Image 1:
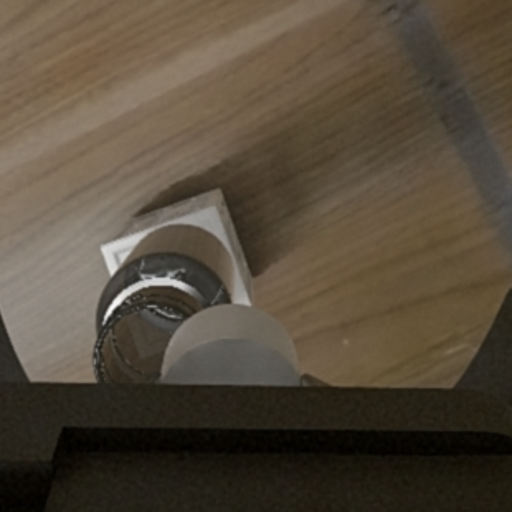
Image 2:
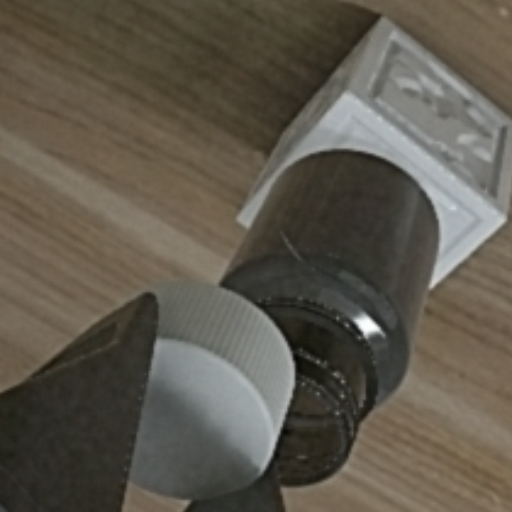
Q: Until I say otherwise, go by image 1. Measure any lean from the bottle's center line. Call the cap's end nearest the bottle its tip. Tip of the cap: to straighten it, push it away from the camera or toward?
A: Away
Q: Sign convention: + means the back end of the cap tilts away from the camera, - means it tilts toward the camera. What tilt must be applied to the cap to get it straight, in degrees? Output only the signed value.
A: -5
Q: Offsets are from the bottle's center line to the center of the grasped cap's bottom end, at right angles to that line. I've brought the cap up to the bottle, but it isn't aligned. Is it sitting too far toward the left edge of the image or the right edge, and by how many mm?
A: The right edge, 22.3 mm
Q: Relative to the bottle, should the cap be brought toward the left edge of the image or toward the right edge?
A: It should be brought toward the left edge.
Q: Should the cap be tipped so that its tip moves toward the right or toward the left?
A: Its tip should move toward the right.
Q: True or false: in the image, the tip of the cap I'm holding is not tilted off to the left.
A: False
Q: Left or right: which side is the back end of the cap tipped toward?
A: Right
